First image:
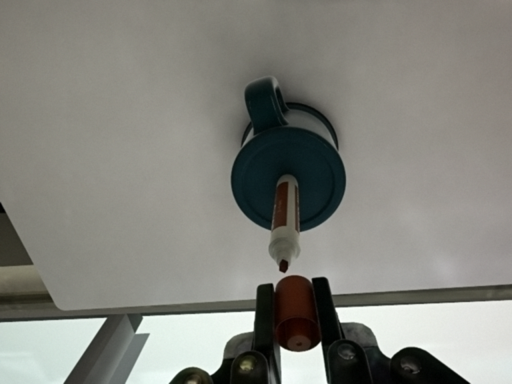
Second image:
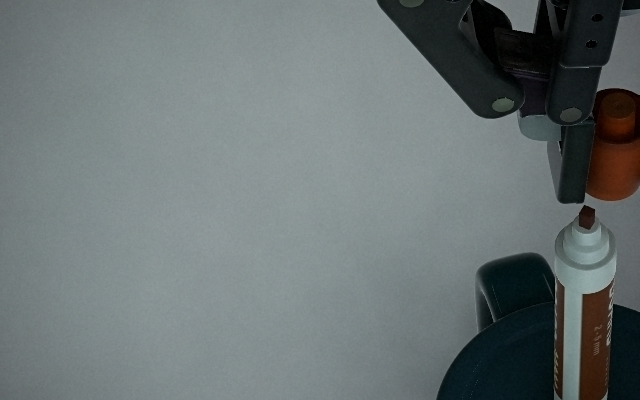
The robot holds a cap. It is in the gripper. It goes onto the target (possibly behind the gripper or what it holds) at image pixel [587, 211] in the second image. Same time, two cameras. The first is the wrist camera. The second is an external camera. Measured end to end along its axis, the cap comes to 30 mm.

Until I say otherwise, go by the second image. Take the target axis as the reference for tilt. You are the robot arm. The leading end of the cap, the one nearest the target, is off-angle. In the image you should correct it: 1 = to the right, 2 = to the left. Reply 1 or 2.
1
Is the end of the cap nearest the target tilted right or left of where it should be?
left
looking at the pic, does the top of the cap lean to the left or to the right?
right
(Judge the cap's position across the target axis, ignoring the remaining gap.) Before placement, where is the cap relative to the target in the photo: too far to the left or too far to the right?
It's too far to the right.
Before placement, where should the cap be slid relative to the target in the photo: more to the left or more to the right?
It should be slid more to the left.
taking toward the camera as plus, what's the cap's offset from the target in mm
-1 mm
